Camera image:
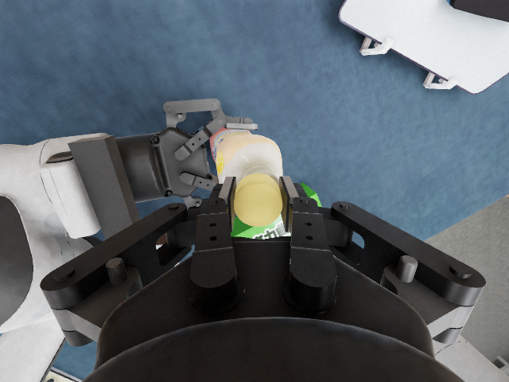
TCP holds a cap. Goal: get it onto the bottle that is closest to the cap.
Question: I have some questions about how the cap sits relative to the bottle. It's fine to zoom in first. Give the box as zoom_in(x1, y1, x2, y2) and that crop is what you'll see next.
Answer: zoom_in(220, 130, 320, 230)
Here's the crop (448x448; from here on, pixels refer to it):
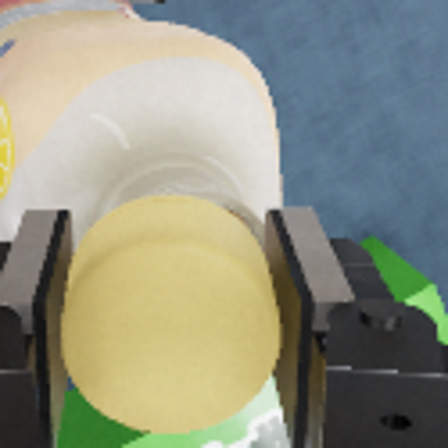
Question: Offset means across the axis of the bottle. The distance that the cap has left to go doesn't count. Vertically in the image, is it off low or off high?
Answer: High
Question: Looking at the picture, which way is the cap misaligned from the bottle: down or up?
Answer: Up
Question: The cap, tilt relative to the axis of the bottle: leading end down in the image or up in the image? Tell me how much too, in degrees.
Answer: Up, 2°
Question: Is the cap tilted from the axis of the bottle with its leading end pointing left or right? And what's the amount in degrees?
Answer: Right, 13°
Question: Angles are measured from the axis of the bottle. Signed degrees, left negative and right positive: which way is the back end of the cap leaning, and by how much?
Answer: -13°
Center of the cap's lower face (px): (168,288)
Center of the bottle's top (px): (201,272)
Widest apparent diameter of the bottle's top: 159 px
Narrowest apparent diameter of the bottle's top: 141 px
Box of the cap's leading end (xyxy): [68, 193, 269, 375]
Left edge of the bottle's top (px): (122,279)
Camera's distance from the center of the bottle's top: 16.7 cm
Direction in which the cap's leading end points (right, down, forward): [0.00, -0.40, 0.92]
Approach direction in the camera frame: [-0.22, -0.36, 0.91]
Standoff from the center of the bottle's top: 8.5 mm
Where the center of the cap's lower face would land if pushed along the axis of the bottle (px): (156,268)
